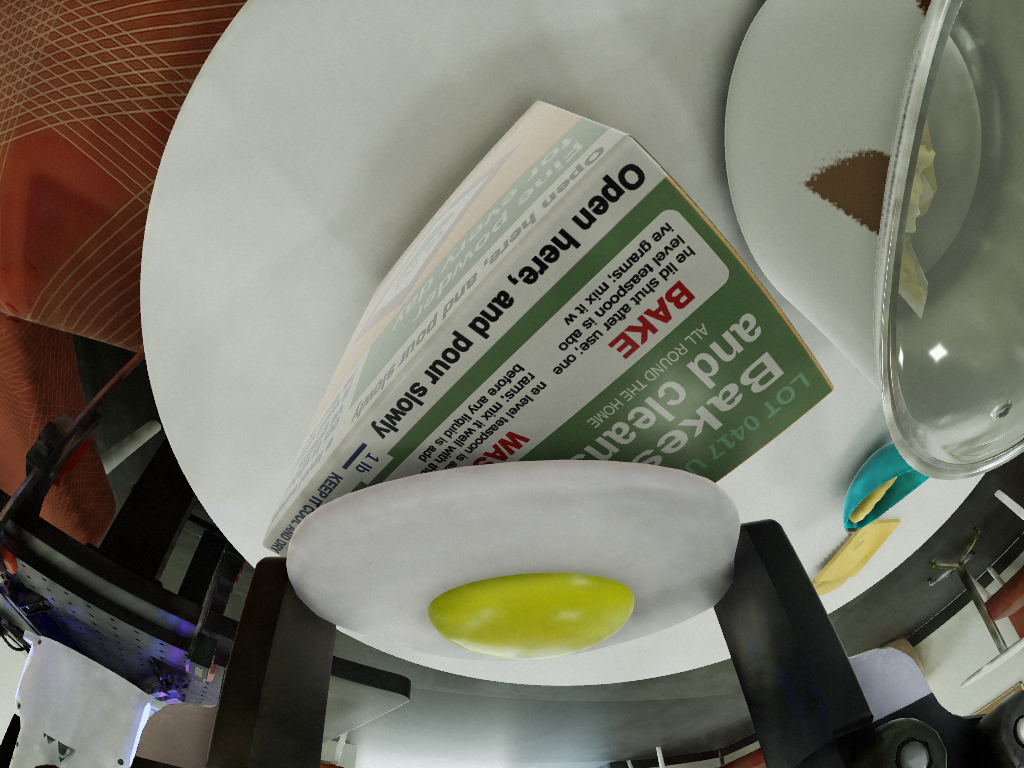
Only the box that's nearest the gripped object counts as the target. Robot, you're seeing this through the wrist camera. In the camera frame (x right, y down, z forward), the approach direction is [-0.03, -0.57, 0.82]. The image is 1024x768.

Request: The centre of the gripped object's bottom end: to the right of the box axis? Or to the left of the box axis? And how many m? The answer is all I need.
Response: Right, 0.0010 m

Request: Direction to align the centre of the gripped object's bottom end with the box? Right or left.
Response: Left

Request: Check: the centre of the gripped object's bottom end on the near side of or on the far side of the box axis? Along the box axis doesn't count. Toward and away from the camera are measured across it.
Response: Far side

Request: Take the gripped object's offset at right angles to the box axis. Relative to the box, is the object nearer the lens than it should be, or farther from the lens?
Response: Farther

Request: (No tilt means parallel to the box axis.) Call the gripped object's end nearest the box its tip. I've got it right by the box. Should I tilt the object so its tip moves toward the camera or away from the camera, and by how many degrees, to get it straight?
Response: Tip away from the camera, 8.5°

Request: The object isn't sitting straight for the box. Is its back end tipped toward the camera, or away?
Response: Away
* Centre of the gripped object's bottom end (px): (528, 584)
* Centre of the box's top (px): (516, 492)
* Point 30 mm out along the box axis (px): (526, 685)
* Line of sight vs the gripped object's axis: 66.9 degrees
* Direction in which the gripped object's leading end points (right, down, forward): [-0.05, -0.68, 0.73]
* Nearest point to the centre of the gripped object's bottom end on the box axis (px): (518, 534)
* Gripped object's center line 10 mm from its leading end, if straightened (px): (531, 640)
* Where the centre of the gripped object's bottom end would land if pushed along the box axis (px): (525, 545)
